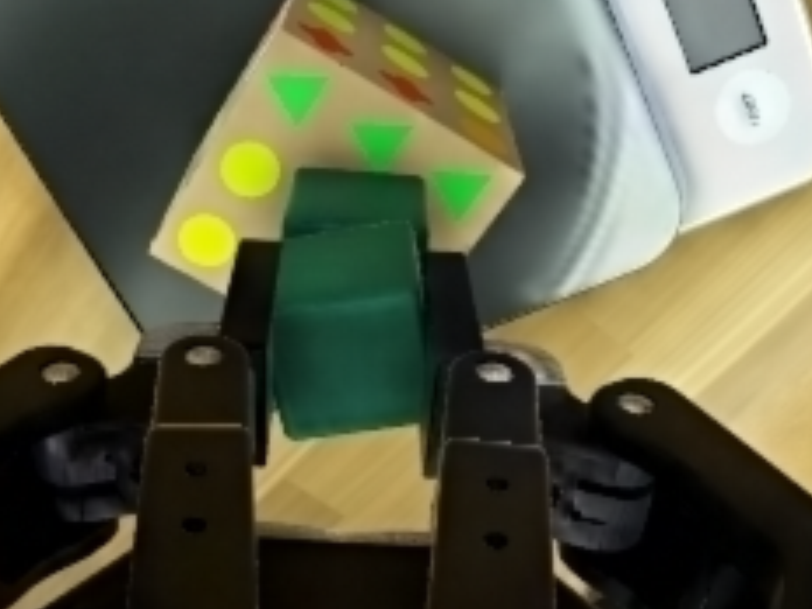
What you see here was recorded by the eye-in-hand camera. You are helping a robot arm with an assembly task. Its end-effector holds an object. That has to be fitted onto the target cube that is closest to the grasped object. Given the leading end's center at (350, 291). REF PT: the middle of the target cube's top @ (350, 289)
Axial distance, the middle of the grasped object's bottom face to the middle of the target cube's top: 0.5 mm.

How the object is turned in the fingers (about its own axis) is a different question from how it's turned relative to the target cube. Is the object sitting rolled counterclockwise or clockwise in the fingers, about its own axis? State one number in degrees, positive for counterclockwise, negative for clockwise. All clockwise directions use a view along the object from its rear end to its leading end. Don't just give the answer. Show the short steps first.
Across its leading end, its midline runs from (279, 301) to (421, 280)
Square in the fingers, that would run from (277, 286) to (422, 295)
So it's rolled about 14° counterclockwise
So: +14

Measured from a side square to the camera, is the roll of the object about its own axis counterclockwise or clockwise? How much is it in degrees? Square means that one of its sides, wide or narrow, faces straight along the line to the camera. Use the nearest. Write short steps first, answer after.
Across its leading end, its midline runs from (279, 301) to (421, 280)
Square to the camera, that would run from (277, 289) to (422, 292)
So it's rolled about 11° counterclockwise
So: counterclockwise, 11°

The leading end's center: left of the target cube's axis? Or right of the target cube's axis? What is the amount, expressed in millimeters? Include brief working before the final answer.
Leading end at (350, 291), target cube at (350, 289)
Gap along the axis ≈ 0.5 mm
Pushed straight on, it lands at (350, 289)
Its miss has a component of 0.6 px left
Scale that way ≈ 5.65 px/mm
Offset = 0.6 / 5.65 = 0.1 mm
So: left, 0.1 mm

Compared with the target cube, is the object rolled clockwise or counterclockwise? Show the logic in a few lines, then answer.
Across its leading end, its midline runs from (279, 301) to (421, 280)
Matched to the target cube, that would run from (277, 286) to (422, 295)
So it's rolled about 14° counterclockwise
So: counterclockwise

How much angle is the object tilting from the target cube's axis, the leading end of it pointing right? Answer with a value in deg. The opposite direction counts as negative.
-2

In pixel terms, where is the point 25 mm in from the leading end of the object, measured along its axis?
(348, 370)

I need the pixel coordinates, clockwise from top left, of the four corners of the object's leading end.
(264, 238), (411, 215), (431, 341), (294, 360)

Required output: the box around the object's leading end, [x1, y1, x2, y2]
[264, 215, 431, 360]

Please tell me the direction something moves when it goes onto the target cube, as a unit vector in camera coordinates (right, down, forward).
[0.06, -0.49, 0.87]

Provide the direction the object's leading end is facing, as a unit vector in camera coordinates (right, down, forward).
[0.02, -0.50, 0.87]
